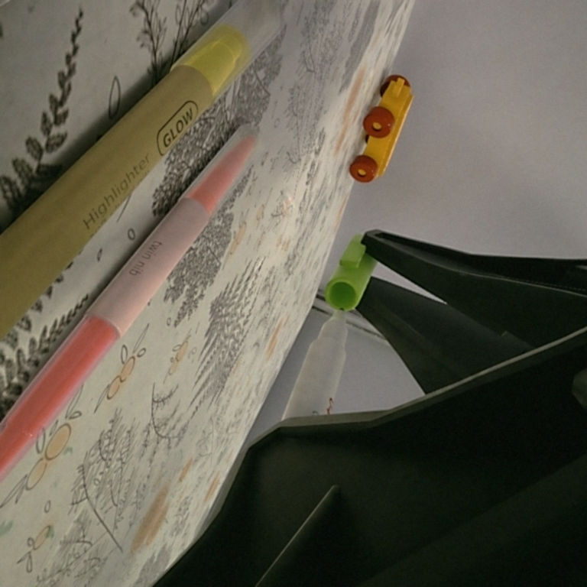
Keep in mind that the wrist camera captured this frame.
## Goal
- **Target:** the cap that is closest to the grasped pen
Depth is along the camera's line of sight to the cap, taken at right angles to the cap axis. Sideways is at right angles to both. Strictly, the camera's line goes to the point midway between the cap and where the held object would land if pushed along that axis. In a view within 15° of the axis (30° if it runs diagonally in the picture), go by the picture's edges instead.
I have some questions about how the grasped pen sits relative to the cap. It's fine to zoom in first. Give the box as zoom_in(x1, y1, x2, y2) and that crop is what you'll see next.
zoom_in(310, 270, 410, 370)
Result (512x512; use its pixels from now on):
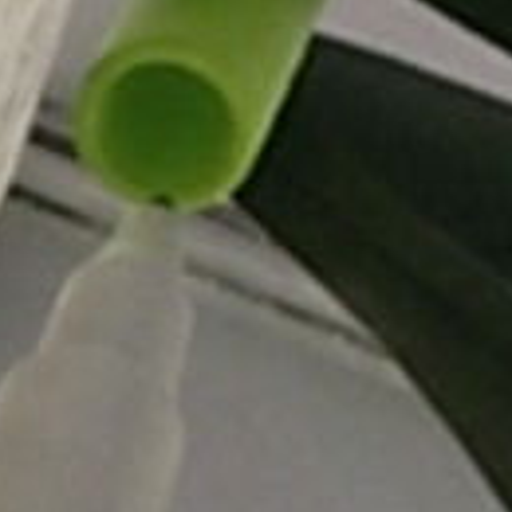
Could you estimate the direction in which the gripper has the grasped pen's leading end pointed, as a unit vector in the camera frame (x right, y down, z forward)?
[0.24, -0.48, 0.84]
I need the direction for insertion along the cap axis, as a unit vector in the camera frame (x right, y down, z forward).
[0.26, -0.36, 0.90]
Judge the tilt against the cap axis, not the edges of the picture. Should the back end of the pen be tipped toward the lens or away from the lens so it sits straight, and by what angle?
Toward the lens, 6.8°
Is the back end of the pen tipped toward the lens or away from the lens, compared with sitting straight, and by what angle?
Away from the lens, 6.8°
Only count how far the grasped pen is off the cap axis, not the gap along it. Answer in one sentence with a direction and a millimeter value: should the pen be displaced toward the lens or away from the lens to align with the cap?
It should be displaced 2.9 mm toward the lens.
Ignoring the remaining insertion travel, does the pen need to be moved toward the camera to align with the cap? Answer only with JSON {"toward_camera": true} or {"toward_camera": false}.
{"toward_camera": true}
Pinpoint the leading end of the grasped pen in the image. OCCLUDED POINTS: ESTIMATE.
[164, 198]
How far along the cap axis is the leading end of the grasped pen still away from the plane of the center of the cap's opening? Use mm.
2.8 mm
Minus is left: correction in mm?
-1.9 mm
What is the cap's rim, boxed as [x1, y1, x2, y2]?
[94, 61, 233, 191]
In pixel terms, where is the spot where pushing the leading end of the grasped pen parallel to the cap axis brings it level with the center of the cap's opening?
[173, 180]
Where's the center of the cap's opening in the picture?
[163, 127]
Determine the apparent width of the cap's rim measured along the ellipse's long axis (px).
141
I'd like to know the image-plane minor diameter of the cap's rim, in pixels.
128
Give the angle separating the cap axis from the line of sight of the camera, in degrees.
23.9
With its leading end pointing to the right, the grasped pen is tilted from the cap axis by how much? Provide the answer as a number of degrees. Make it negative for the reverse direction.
-4.2
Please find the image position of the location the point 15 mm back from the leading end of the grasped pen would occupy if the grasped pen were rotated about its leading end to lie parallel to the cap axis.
[112, 303]
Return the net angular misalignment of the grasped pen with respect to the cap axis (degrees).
8.0
